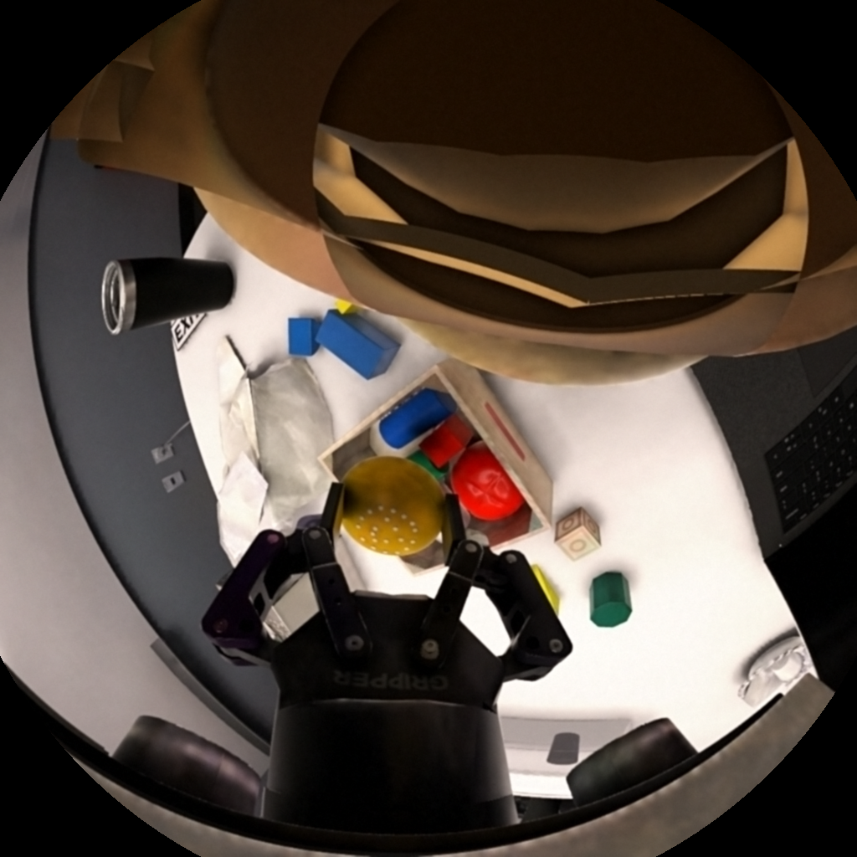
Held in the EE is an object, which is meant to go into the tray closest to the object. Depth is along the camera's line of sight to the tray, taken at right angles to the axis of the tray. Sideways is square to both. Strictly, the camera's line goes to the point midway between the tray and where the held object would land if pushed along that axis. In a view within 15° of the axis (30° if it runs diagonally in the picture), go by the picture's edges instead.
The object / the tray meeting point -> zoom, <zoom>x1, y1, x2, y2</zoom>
<zoom>160, 190, 610, 640</zoom>
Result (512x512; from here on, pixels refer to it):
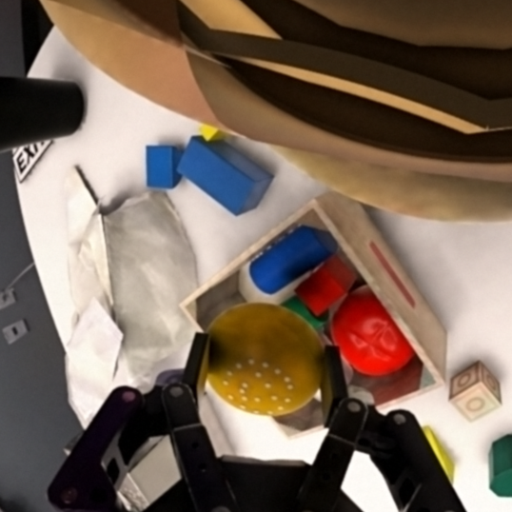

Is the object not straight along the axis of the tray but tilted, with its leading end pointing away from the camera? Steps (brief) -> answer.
If it were straight, the object would be seen about 43° from end-on
It's seen about 35° from end-on
Its back end leans 43 - 35 = 8° towards the camera, so its leading end points away from the camera
Answer: Yes

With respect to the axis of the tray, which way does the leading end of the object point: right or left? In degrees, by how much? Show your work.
Leading end at [264, 356]
20 mm back along its center line: [256, 378]
If it were straight, that would be at [246, 377]
The difference has a component of 8.4 px right
At about 2.05 px/mm, that's 8.4 / 2.05 = 4.1 mm
Its back end leans asin(4.1 / 20) = 12° that way, so its leading end points left
Answer: Left, 12 degrees

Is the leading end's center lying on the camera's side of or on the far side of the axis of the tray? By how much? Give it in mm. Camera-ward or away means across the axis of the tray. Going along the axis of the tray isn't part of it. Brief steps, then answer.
Leading end at [264, 356], tray at [299, 344]
Gap along the axis ≈ 35.7 mm
Pushed straight in, it lands at [290, 325]
Its miss has a component of 8.6 px towards the camera
Scale that way ≈ 1.3 px/mm
Offset = 8.6 / 1.3 = 6.6 mm
Answer: Camera's side, 6.6 mm

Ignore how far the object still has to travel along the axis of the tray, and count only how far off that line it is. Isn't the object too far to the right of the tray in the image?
No

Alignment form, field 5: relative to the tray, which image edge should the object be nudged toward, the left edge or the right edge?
Right edge

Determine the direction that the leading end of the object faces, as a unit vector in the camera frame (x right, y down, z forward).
[0.10, -0.34, 0.94]
